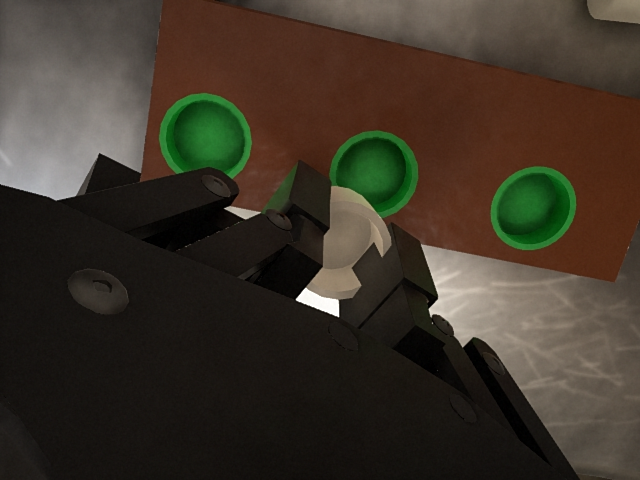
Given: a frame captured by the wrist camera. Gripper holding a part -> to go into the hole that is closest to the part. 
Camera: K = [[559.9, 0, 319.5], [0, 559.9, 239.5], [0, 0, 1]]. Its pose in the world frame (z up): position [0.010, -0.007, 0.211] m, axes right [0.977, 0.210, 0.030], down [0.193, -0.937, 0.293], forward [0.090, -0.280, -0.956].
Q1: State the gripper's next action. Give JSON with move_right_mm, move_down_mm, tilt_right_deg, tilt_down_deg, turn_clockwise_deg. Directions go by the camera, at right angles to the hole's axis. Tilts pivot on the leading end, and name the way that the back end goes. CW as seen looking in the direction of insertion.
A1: {"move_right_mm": 12.1, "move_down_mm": -5.6, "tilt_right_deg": -4, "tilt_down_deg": 0, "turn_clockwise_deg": 0}
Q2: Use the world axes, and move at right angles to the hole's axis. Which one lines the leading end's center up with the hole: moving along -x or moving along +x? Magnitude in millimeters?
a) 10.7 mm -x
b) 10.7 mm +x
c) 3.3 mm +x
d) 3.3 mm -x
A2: b
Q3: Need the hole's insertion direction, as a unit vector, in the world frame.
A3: [0.00, 0.00, -1.00]
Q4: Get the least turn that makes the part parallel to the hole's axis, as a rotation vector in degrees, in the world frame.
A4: [1, -4, 0]
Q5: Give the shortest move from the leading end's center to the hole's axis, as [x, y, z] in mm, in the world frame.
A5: [10.7, 8.0, 0.0]
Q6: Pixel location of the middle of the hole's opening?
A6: (373, 175)
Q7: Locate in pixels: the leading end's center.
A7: (331, 230)
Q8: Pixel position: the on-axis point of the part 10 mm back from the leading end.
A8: (338, 244)
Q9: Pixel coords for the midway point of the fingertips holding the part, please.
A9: (335, 237)
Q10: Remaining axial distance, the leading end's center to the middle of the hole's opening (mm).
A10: Can't tell exactly when looking along the axis: probably 26 to 41 mm. A side view would settle it.
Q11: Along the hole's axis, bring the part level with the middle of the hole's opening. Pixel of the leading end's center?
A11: (325, 197)
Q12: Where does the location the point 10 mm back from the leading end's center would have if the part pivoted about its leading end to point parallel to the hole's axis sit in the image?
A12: (334, 244)
